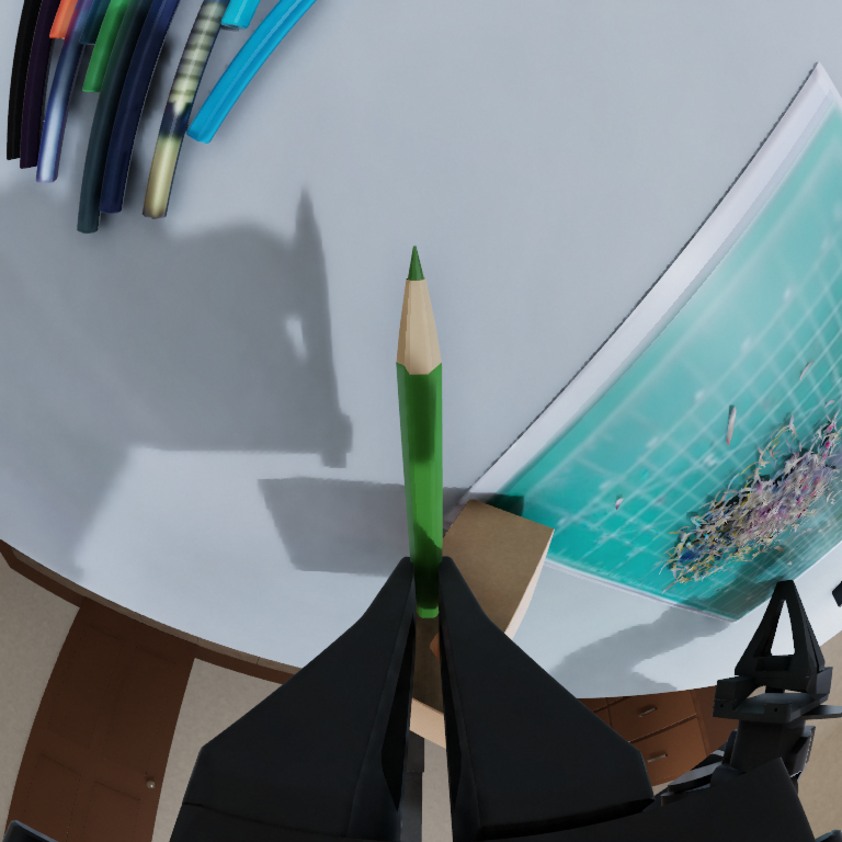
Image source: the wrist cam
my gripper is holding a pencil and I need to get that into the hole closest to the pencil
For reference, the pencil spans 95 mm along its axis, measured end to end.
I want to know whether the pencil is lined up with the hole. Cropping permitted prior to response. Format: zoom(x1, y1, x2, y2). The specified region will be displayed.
zoom(340, 530, 490, 680)
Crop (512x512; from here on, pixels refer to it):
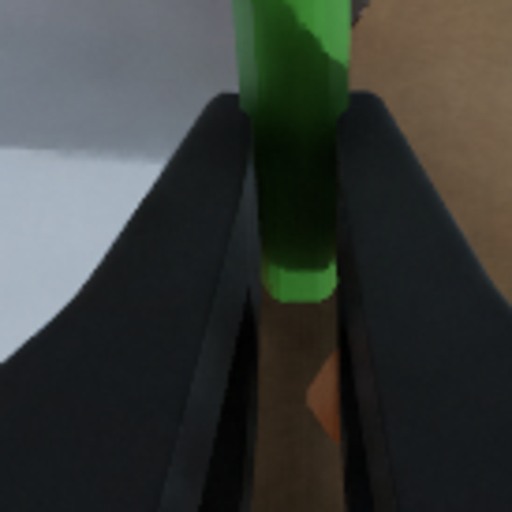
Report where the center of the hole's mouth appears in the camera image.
(370, 395)
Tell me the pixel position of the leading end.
(300, 268)
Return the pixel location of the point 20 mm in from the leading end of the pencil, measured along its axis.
(295, 127)
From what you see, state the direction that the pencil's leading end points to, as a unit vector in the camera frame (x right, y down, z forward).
[0.03, 0.84, 0.53]
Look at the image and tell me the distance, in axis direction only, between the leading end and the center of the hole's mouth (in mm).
9.1
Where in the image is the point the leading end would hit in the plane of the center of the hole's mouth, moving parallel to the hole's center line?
(302, 314)
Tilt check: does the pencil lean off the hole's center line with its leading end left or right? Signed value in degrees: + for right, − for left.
0
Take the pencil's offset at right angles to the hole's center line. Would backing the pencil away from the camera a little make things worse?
Yes
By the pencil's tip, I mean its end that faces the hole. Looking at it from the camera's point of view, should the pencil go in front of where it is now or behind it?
front
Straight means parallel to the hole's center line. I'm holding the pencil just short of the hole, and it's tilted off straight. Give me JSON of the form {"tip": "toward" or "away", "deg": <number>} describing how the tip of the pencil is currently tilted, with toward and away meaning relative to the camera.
{"tip": "toward", "deg": 4}
